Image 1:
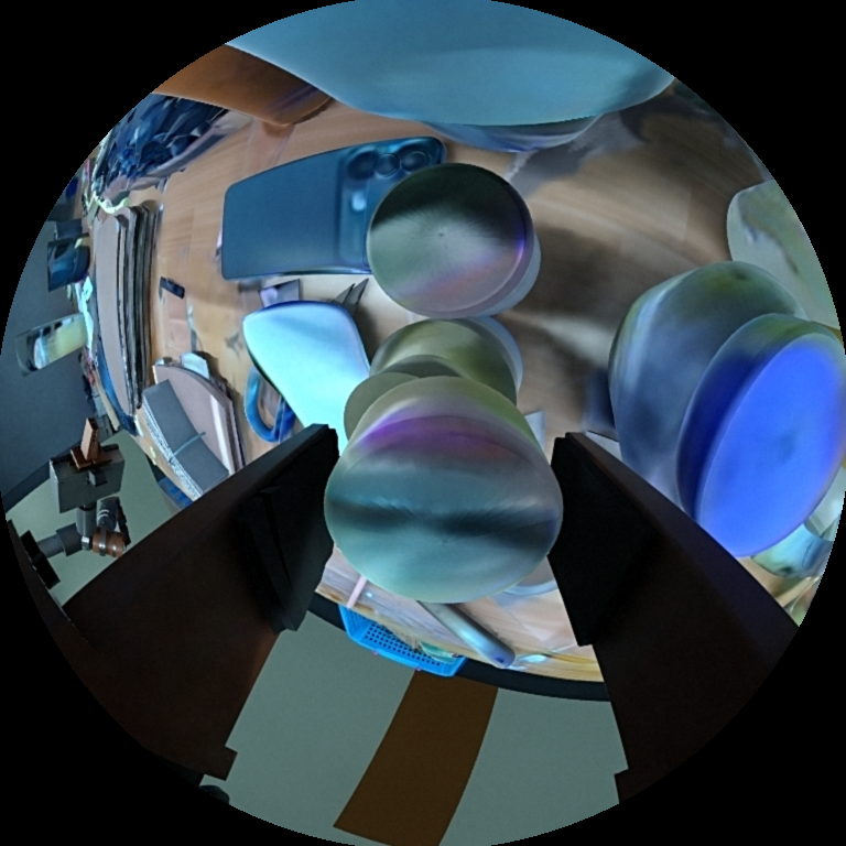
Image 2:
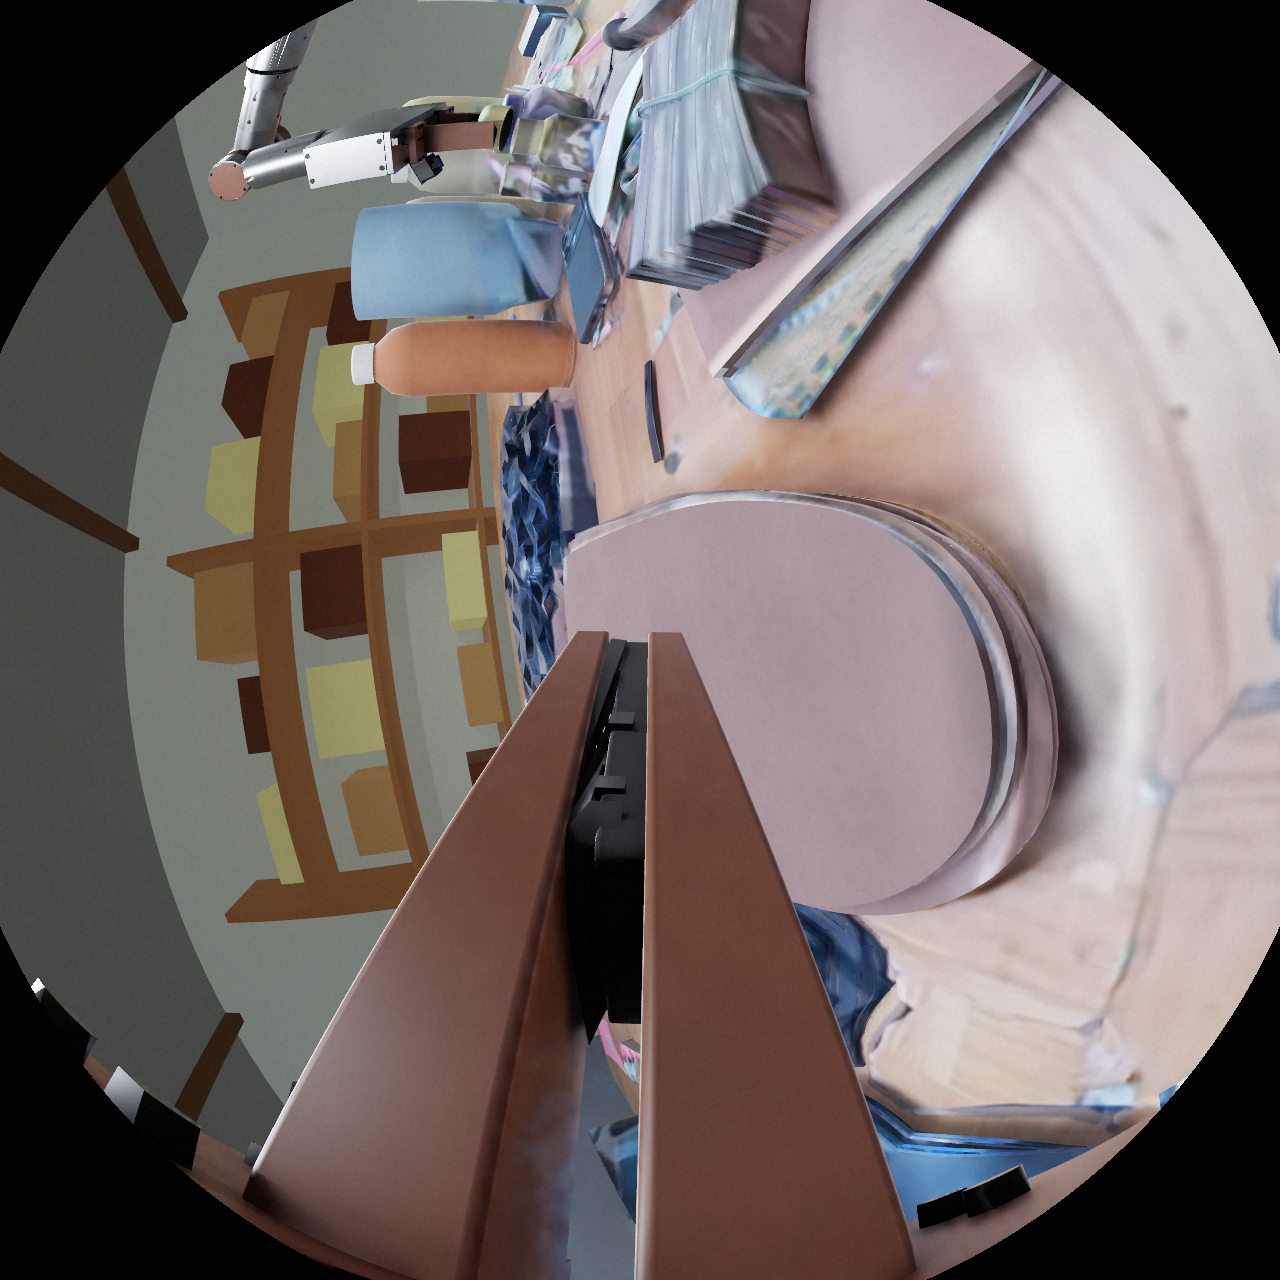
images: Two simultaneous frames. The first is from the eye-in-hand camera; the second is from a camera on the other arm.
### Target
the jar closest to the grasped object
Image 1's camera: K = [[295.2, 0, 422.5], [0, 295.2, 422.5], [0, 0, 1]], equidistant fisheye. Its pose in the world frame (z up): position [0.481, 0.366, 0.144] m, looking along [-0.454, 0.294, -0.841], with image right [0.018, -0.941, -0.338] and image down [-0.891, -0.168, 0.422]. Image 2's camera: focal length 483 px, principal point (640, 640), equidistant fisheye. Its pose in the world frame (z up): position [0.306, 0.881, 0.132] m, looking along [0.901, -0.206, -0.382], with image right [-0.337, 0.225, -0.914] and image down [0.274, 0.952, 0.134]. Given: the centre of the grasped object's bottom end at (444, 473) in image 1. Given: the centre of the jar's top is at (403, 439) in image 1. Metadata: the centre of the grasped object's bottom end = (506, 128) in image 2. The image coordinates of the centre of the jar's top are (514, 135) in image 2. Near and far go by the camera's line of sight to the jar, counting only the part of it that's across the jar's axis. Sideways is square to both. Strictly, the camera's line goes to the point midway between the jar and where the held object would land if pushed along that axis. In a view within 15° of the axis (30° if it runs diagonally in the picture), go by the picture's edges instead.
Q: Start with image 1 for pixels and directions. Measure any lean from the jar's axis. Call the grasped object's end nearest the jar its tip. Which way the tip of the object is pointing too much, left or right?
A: It points too much to the left.
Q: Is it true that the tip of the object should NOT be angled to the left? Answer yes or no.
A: yes
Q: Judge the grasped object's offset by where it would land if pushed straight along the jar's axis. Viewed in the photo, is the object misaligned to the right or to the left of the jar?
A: Right
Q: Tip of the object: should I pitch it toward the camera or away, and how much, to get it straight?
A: Toward, 9°
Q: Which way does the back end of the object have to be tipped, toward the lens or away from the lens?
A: Away from the lens
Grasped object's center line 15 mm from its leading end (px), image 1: (442, 514)
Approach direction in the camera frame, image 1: [0.34, -0.42, 0.84]
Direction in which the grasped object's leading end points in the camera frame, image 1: [0.08, -0.41, 0.91]
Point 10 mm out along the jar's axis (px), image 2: (503, 134)
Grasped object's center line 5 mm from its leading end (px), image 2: (500, 128)
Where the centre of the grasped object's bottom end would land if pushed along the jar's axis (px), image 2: (514, 129)
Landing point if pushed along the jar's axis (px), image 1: (451, 457)
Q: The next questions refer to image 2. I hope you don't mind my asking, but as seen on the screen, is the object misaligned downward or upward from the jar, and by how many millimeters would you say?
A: Upward, 6 mm
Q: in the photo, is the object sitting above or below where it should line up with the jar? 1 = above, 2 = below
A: 1
